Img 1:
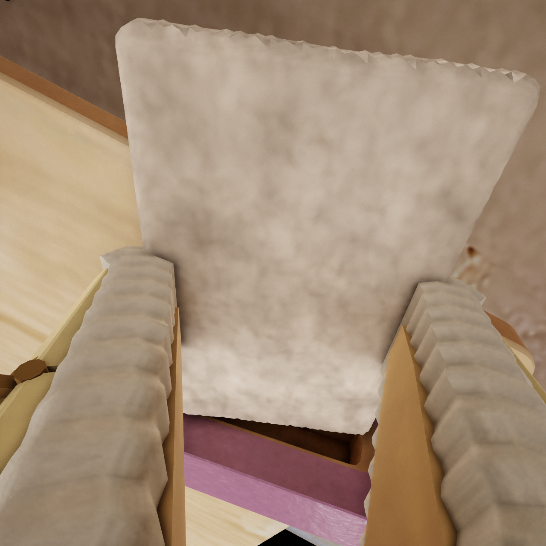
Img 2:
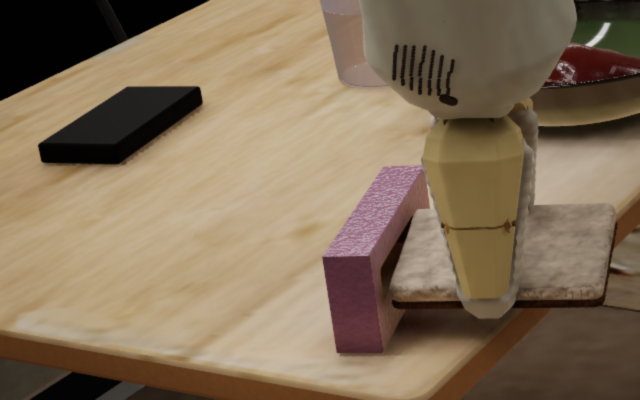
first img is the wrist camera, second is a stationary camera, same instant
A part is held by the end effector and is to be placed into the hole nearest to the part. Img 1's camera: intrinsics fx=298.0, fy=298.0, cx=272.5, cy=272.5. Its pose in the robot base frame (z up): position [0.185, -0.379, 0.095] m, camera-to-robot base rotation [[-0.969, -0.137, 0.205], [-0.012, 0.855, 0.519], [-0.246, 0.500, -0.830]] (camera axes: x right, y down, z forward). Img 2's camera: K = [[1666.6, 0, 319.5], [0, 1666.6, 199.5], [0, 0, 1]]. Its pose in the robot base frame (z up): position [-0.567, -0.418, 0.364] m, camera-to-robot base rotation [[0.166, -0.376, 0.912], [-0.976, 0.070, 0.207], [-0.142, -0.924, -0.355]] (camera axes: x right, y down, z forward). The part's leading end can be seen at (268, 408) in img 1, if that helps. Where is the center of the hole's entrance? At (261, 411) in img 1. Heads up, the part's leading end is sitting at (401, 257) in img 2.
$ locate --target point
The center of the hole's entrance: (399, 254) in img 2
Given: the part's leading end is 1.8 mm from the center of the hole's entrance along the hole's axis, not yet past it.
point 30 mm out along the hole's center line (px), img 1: (270, 354)
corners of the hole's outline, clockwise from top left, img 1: (180, 365), (362, 421), (362, 468), (157, 399)
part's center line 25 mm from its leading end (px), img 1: (276, 362)
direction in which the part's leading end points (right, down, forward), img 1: [-0.11, 0.84, 0.54]
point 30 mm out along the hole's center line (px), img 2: (456, 253)
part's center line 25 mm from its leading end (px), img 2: (449, 256)
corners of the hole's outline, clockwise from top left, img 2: (413, 212), (417, 241), (383, 300), (379, 269)
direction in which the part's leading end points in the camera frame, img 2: [-0.95, 0.03, 0.30]
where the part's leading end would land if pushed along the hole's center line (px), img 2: (398, 257)
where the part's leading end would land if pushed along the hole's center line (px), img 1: (267, 411)
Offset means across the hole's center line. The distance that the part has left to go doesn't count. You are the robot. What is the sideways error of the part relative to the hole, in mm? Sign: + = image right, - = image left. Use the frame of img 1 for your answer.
+2 mm
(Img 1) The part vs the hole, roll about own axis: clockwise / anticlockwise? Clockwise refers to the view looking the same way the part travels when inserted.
anticlockwise
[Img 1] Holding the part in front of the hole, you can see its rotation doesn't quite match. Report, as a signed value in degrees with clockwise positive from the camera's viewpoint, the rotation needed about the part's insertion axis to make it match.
+12 degrees
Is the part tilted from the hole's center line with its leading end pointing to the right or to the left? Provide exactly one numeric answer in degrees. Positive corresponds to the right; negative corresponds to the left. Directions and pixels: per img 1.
1
